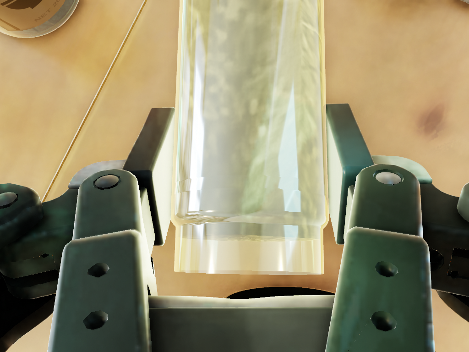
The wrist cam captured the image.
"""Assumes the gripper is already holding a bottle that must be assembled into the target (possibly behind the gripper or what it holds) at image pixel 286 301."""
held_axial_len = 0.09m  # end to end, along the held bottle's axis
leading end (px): (248, 272)
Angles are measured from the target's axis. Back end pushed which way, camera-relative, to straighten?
Toward the camera.
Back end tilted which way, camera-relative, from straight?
Away from the camera.
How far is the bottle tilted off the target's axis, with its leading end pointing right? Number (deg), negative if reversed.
-1
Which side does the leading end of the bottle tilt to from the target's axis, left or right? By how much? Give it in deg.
left, 1°
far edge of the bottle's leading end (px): (251, 270)
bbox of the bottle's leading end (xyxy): [174, 270, 323, 274]
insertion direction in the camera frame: [0.01, 1.00, -0.01]
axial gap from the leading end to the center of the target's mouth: 15.3 mm
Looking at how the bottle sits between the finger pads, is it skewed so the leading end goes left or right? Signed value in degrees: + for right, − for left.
-1
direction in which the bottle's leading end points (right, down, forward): [-0.02, 0.98, -0.18]
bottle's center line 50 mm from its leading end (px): (250, 95)
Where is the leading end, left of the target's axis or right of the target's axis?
left
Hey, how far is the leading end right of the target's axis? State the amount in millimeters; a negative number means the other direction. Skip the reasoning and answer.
-11.1
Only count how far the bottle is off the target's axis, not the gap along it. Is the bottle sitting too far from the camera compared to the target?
No
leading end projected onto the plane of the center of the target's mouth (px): (249, 329)
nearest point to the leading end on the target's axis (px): (286, 255)
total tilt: 10°
